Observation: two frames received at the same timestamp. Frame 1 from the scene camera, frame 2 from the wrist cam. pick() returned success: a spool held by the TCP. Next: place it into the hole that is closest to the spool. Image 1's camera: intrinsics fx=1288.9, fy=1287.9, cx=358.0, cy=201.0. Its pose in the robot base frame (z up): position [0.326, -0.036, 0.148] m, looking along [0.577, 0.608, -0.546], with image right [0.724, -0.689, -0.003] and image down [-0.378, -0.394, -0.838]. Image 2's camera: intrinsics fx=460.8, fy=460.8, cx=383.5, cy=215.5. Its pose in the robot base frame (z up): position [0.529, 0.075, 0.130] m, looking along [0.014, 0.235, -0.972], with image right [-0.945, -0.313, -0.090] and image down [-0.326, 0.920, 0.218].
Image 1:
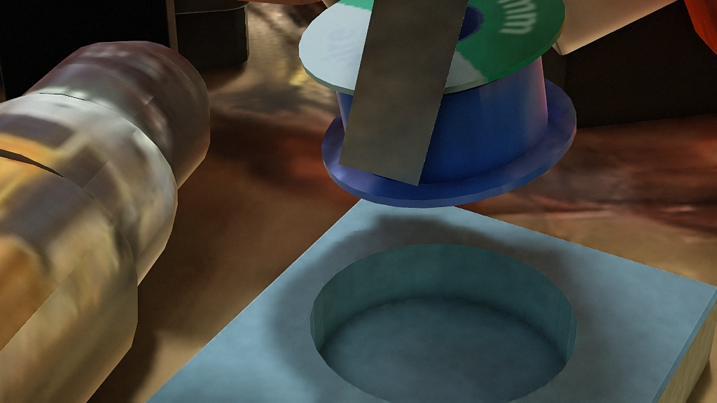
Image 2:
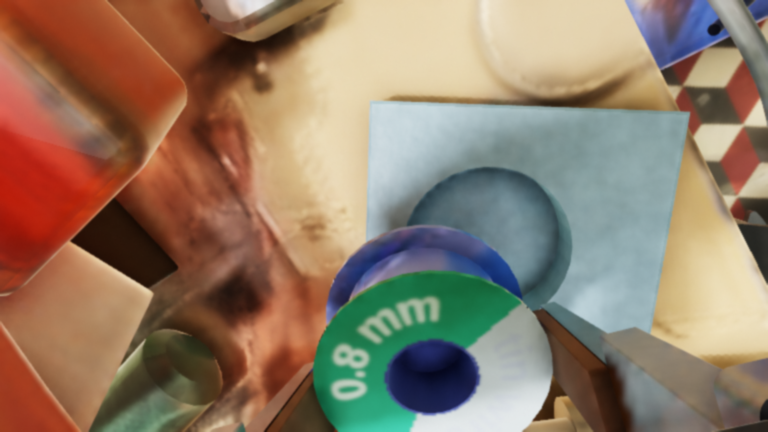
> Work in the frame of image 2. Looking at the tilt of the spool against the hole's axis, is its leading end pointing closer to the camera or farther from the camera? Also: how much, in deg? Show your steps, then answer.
Leading end at (423, 313)
20 mm back along its center line: (429, 359)
If it were straight, that would be at (423, 348)
The difference has a component of 12.4 px farther from the camera
At about 3.68 px/mm, that's 12.4 / 3.68 = 3.4 mm
Its back end leans asin(3.4 / 20) = 10° that way, so its leading end points closer to the camera
Answer: closer, 10°

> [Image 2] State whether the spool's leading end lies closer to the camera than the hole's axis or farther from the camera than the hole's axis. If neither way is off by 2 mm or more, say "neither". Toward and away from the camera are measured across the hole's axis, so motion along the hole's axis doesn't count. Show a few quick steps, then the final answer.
Image 2: leading end at (423, 313), hole at (486, 250)
Image 1: leading end at (448, 135), hole at (443, 319)
Let g be the gap along the axis, d the offset away from image 2's camera, and s the offset to the right in image 2
s ≈ -23.1 mm
In image 2 it looks 10.3 mm out along the axis: 0.31 g + 0.93 d + 0.21 s = 10.3
In image 1 it looks 40.7 mm out along the axis: 0.79 g + 0.12 d - 0.61 s = 40.7
Solving: g = 32.9 mm, d = 5.3 mm
Answer: farther

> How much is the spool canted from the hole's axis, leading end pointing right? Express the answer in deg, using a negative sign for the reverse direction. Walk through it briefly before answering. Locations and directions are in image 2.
Leading end at (423, 313)
20 mm back along its center line: (429, 359)
If it were straight, that would be at (423, 348)
The difference has a component of 4.0 px right
At about 3.99 px/mm, that's 4.0 / 3.99 = 1.0 mm
Its back end leans asin(1.0 / 20) = 3° that way, so its leading end points left
Answer: -3
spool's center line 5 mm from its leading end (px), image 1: (444, 116)
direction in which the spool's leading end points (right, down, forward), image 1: [0.18, 0.82, 0.54]
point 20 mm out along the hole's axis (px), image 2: (494, 268)
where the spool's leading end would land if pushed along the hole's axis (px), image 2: (424, 275)
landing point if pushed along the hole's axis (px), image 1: (443, 257)

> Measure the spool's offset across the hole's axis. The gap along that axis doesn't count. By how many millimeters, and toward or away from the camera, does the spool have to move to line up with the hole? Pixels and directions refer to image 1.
23.7 mm toward the camera.

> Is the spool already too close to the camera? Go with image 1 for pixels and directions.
No
